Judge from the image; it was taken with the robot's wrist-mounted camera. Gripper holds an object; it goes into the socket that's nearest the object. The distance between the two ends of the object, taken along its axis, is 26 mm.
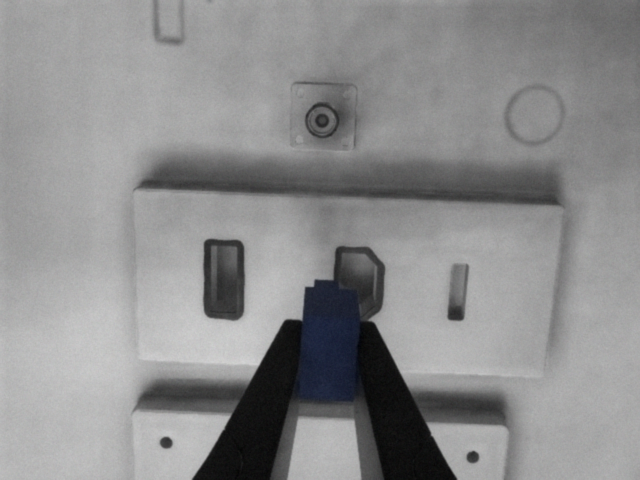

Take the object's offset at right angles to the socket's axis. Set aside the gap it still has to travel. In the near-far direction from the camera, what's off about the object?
It's too far from the camera.
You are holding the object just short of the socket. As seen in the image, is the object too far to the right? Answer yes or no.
No
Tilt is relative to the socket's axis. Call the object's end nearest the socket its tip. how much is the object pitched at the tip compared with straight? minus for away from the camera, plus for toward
+5°
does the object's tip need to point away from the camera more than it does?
yes
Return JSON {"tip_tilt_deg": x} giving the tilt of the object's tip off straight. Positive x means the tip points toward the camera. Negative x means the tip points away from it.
{"tip_tilt_deg": 5}
